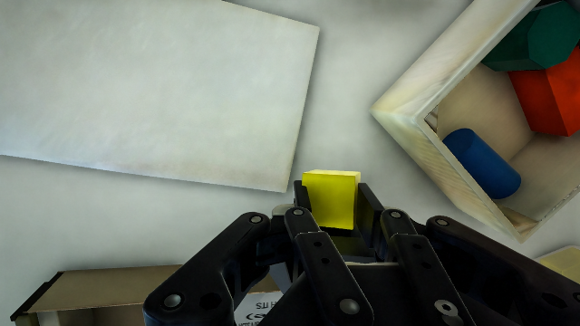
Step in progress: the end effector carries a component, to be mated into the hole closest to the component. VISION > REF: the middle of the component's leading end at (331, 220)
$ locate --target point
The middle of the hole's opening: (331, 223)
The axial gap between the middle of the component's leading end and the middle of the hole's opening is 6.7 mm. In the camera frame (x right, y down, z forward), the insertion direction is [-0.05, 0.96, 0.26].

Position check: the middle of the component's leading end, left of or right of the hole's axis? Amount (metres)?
0.0001 m left
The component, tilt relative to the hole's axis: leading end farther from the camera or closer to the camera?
closer
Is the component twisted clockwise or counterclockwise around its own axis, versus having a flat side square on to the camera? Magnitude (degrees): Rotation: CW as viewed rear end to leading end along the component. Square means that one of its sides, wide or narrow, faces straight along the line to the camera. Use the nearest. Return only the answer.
10° clockwise
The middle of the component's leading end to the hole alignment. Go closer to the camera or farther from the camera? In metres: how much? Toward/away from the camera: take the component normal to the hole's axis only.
0.0107 m farther
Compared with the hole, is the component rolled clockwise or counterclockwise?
clockwise
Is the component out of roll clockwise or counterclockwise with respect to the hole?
clockwise
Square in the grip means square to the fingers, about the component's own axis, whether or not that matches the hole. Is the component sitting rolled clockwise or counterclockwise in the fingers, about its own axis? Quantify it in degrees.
22° clockwise
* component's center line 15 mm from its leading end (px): (332, 196)
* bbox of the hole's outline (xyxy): [305, 210, 362, 238]
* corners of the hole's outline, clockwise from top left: (305, 210), (353, 213), (362, 238), (305, 234)
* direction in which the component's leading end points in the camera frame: [-0.03, 1.00, 0.06]
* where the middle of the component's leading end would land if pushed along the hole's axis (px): (330, 230)
